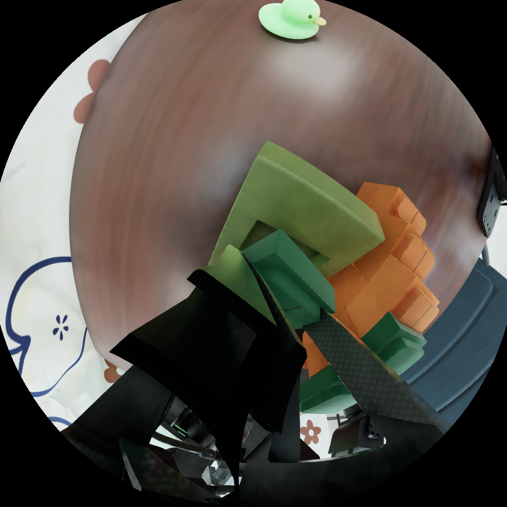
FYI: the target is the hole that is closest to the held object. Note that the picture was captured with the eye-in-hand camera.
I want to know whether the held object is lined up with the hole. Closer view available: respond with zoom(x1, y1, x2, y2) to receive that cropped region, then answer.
zoom(160, 90, 420, 350)
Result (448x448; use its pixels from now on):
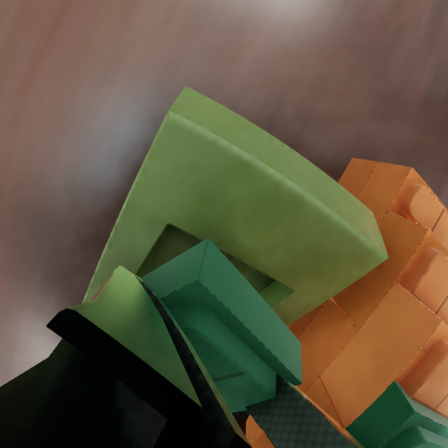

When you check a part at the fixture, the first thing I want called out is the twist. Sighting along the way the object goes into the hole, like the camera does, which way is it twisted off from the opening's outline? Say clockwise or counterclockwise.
clockwise

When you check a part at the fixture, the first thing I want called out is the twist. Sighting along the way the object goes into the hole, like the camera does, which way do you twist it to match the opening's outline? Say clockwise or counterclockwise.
counterclockwise

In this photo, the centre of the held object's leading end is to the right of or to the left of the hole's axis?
right

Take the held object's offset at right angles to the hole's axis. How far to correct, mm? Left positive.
0.7 mm

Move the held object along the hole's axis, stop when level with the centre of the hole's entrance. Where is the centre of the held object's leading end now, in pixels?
(208, 268)

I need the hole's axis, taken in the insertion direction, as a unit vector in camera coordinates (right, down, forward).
[0.24, -0.76, 0.60]

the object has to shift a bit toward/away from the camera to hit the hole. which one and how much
away, 10.9 mm

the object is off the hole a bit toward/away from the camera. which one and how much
toward, 10.9 mm

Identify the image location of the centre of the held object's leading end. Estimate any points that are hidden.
(197, 325)

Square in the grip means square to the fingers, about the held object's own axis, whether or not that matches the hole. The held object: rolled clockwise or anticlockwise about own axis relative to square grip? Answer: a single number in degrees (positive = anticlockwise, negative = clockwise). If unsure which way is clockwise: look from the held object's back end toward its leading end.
-9

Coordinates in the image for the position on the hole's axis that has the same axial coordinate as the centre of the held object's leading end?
(188, 348)

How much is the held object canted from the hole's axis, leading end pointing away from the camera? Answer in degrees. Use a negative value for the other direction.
6

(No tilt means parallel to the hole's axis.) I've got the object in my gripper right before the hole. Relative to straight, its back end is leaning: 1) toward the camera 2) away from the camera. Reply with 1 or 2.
1

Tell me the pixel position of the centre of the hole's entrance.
(200, 295)

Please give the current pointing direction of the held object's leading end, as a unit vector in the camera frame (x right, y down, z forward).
[0.25, -0.69, 0.68]
